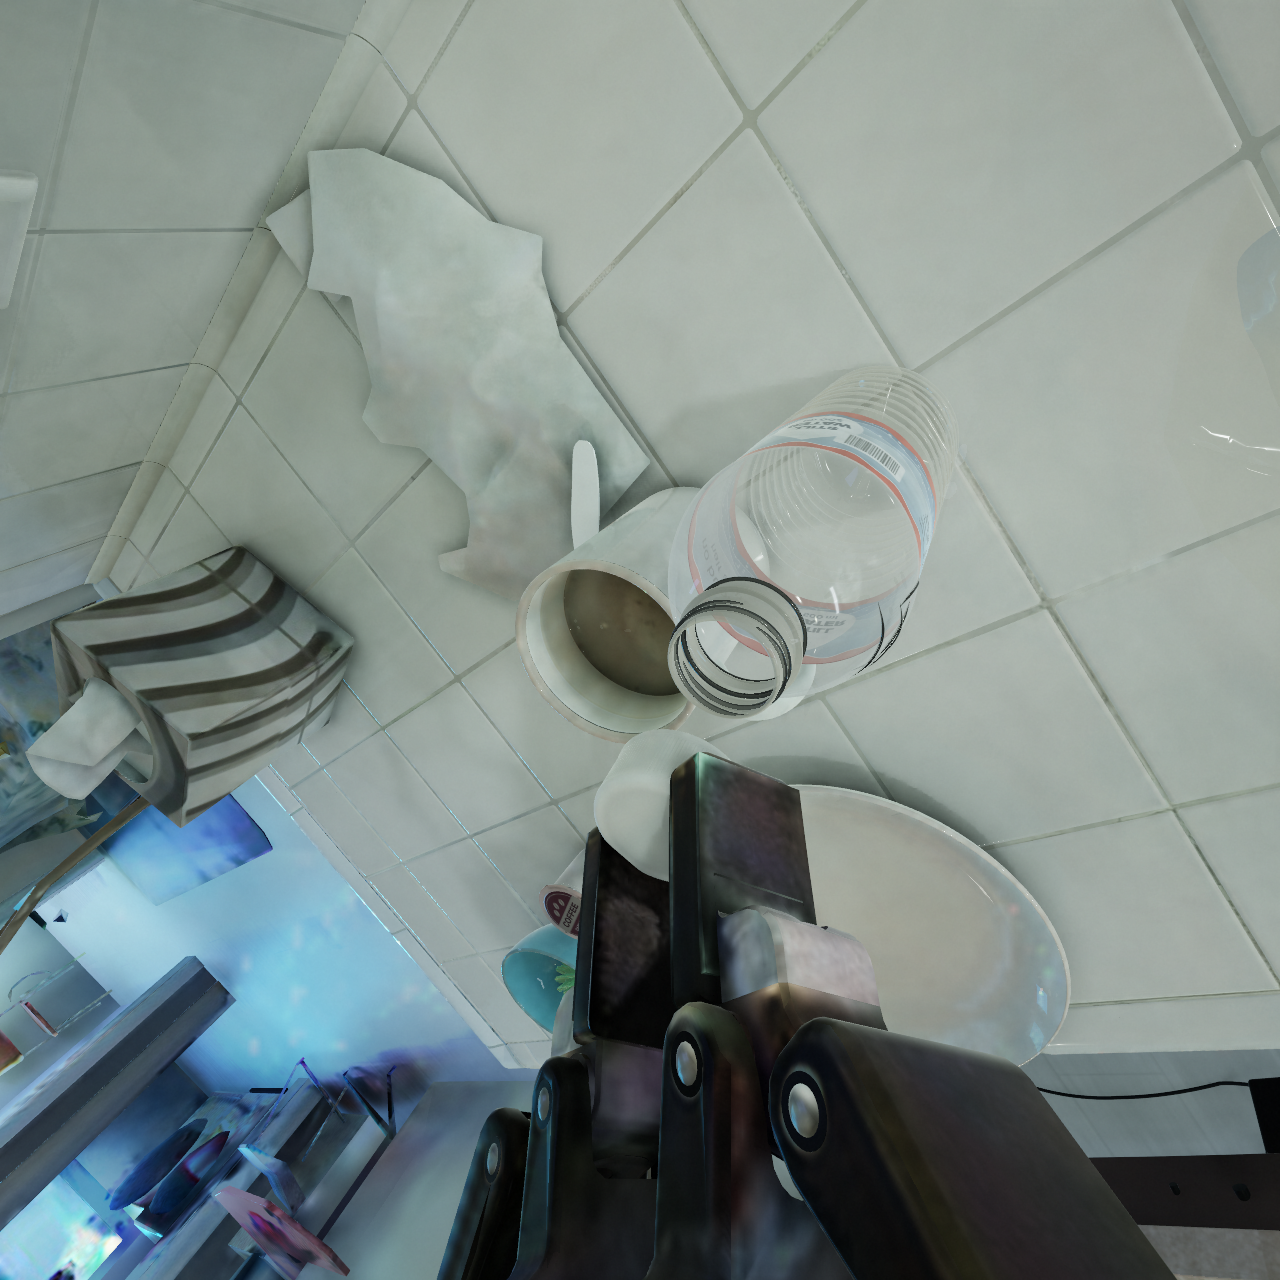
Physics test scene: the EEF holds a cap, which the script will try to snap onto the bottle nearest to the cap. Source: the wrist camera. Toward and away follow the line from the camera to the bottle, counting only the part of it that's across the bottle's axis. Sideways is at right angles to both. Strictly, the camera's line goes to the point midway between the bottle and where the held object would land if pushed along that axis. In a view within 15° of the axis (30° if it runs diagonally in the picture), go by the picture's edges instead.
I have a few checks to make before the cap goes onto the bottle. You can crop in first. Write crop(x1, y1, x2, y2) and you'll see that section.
crop(540, 550, 890, 900)
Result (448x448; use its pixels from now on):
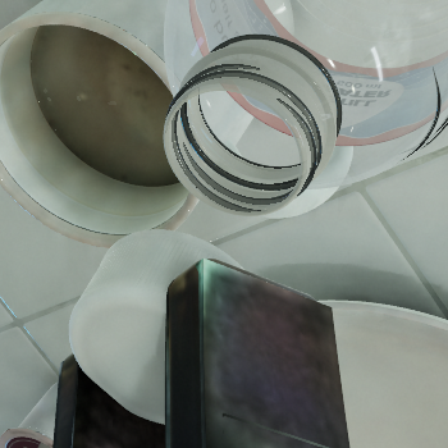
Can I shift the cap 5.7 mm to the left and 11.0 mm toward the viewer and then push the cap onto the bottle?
No. Swing the cap's tail end 3° to the left, pivoting on its leading end. Then make that move, and guide it straight on.
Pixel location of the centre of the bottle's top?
[231, 153]
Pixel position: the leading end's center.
[182, 299]
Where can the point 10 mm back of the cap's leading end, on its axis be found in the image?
[156, 348]
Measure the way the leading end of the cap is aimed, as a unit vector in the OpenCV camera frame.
[0.39, -0.51, 0.77]
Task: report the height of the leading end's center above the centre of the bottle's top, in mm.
21.6
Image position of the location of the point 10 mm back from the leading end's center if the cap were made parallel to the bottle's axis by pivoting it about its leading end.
[154, 345]
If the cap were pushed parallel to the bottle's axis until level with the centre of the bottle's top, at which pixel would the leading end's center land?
[232, 218]
